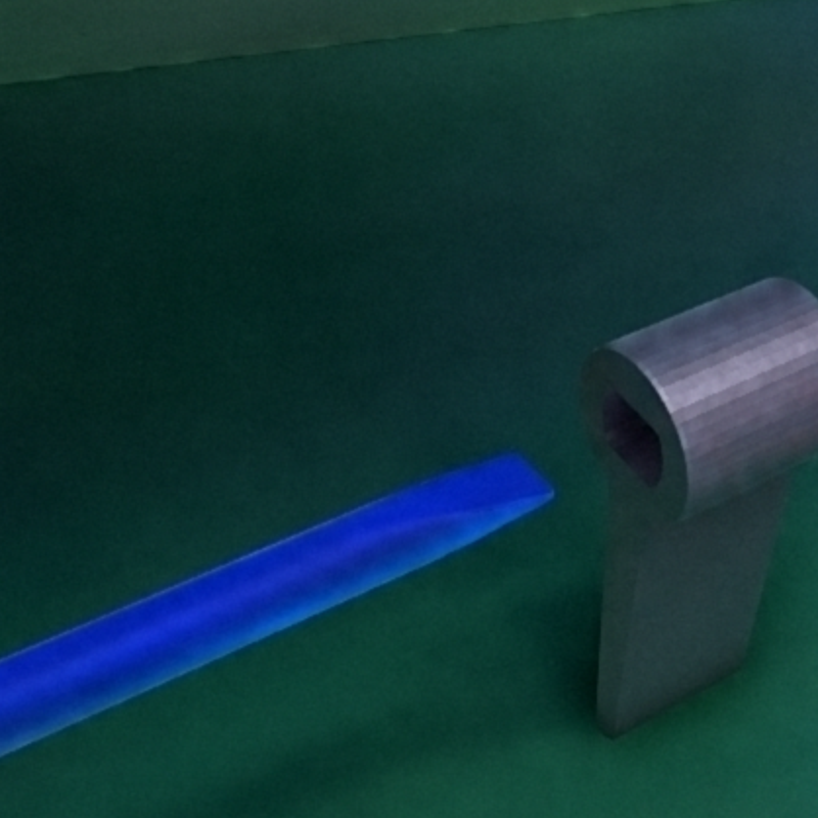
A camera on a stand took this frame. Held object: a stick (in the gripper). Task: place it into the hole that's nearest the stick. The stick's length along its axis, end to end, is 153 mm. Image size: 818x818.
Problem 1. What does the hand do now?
It's lined up and straight, so slide it straight in.
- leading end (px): [536, 473]
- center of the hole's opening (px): [631, 438]
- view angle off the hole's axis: 62°
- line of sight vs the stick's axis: 66°
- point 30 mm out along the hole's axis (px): [410, 536]
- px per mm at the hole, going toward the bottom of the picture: 8.6
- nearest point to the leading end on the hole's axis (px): [539, 479]
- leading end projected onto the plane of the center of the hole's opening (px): [628, 433]
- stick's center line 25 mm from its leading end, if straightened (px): [340, 560]
